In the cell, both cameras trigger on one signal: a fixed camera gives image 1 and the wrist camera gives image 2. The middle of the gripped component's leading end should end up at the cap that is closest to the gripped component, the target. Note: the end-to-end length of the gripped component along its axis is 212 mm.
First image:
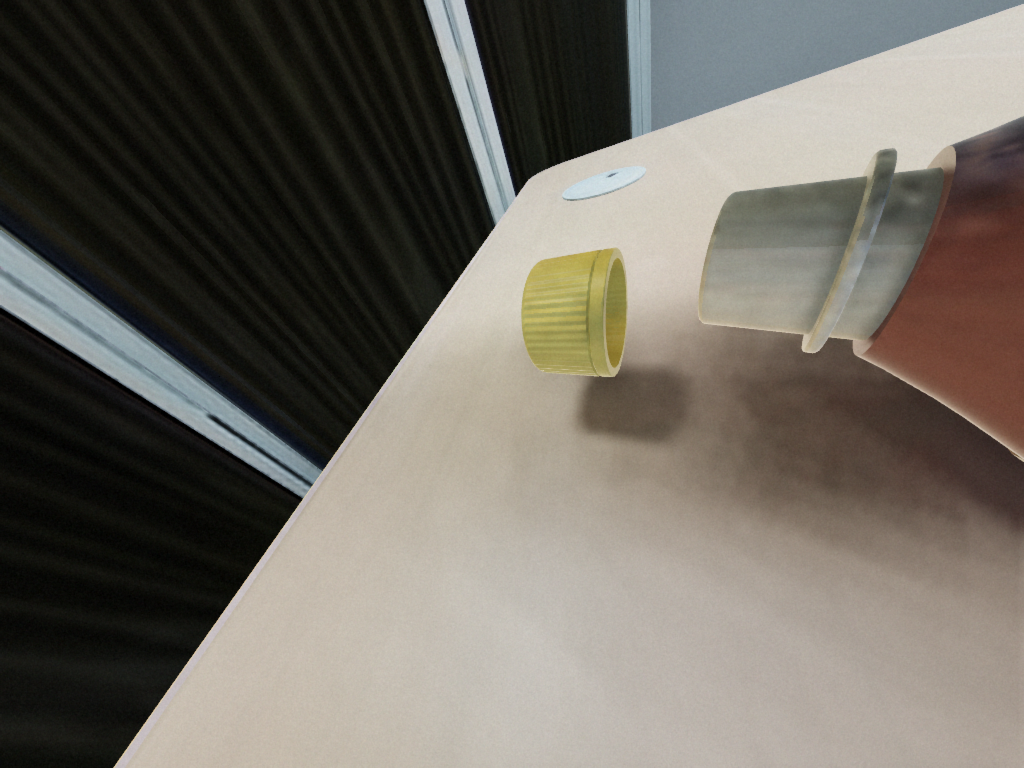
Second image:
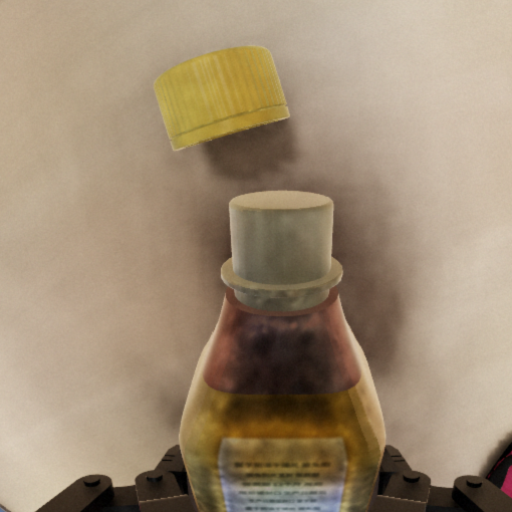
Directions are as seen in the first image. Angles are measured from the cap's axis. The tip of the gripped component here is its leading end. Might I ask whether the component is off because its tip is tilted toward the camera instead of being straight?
No
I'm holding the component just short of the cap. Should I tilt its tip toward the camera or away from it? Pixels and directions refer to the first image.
Toward the camera.
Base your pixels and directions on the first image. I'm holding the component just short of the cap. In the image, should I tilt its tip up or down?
Down
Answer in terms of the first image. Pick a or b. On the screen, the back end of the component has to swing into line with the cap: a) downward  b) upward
b
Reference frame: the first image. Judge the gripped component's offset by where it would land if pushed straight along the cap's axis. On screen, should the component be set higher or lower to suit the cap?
lower
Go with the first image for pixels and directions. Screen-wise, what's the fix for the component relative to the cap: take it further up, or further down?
Take it further down on the screen.
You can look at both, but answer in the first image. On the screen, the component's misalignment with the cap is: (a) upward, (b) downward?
(a) upward
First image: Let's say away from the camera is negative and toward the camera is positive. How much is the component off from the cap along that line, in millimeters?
-3.5 mm
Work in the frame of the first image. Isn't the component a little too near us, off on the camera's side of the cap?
No
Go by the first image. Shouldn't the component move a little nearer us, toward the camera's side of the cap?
Yes
